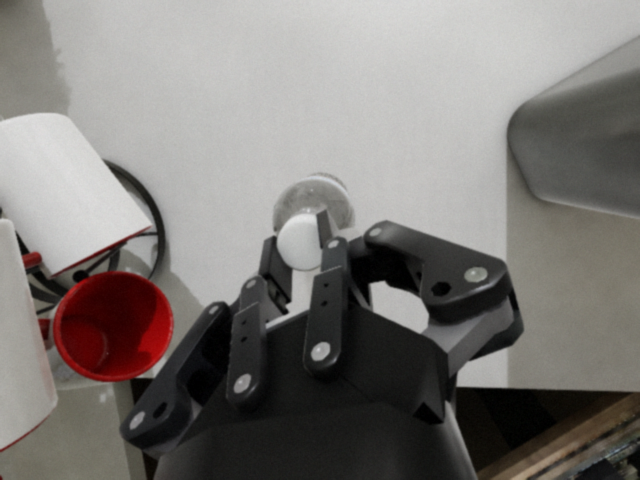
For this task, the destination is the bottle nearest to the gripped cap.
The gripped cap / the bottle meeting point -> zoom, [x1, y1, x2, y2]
[250, 170, 350, 270]
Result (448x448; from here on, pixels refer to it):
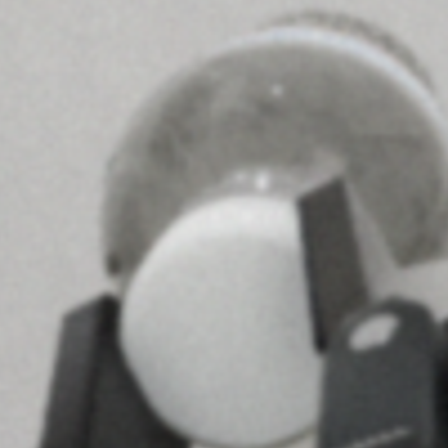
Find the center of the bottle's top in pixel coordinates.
[262, 282]
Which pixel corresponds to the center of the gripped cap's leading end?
[250, 312]
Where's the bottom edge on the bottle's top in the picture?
[263, 386]
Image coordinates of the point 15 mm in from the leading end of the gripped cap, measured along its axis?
[238, 342]
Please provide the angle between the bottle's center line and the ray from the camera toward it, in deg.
13°
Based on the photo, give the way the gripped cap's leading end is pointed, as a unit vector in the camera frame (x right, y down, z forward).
[0.05, -0.24, 0.97]
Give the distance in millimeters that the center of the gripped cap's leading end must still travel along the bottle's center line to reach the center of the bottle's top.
Can't tell exactly from nearly end-on: about 18 to 41 mm. A look from the side would help.
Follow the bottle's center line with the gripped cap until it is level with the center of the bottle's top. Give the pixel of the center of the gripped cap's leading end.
[266, 270]
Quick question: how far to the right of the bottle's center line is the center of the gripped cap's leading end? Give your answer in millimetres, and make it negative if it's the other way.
0.6
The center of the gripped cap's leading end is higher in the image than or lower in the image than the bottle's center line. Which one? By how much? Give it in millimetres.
Higher, 1.8 mm
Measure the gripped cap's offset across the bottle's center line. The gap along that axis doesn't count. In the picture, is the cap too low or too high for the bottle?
It's too high in the picture.
